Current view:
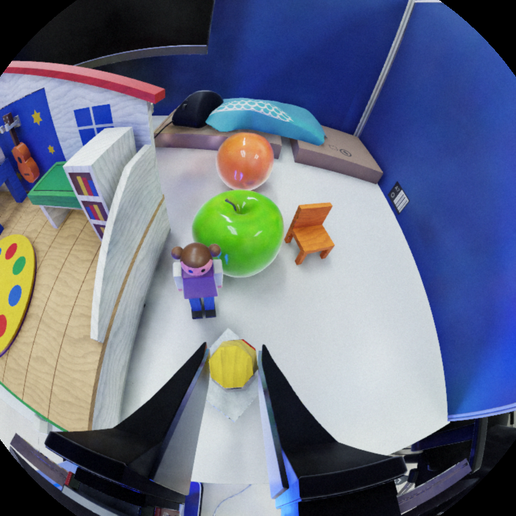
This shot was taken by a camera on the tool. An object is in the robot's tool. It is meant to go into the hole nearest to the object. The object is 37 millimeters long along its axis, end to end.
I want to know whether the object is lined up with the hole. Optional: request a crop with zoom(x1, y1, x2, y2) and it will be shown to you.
zoom(180, 320, 280, 420)
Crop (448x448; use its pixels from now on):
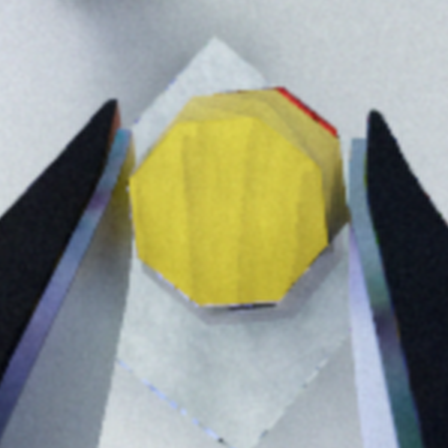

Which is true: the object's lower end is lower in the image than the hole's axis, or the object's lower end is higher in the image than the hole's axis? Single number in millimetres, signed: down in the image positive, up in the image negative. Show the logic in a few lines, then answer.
Leading end at (258, 168), hole at (239, 225)
Gap along the axis ≈ 20.6 mm
Pushed straight in, it lands at (247, 184)
Its miss has a component of 41.2 px up in the image
Scale that way ≈ 6.45 px/mm
Offset = 41.2 / 6.45 = 6.4 mm
So: -6.4

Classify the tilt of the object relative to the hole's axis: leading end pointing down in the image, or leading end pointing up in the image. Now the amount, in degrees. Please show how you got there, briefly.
Leading end at (258, 168)
30 mm back along its center line: (234, 203)
If it were straight, that would be at (283, 133)
The difference has a component of 70.2 px down in the image
At about 9.59 px/mm, that's 70.2 / 9.59 = 7.3 mm
Its back end leans asin(7.3 / 30) = 14° that way, so its leading end points up in the image
So: 14° up

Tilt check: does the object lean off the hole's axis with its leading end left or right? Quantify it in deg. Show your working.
Leading end at (258, 168)
30 mm back along its center line: (234, 203)
If it were straight, that would be at (283, 133)
The difference has a component of 46.3 px left
At about 9.97 px/mm, that's 46.3 / 9.97 = 4.6 mm
Its back end leans asin(4.6 / 30) = 9° that way, so its leading end points right
So: 9° right
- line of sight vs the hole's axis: 5°
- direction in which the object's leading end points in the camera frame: [-0.01, 0.33, 0.94]
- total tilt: 17°
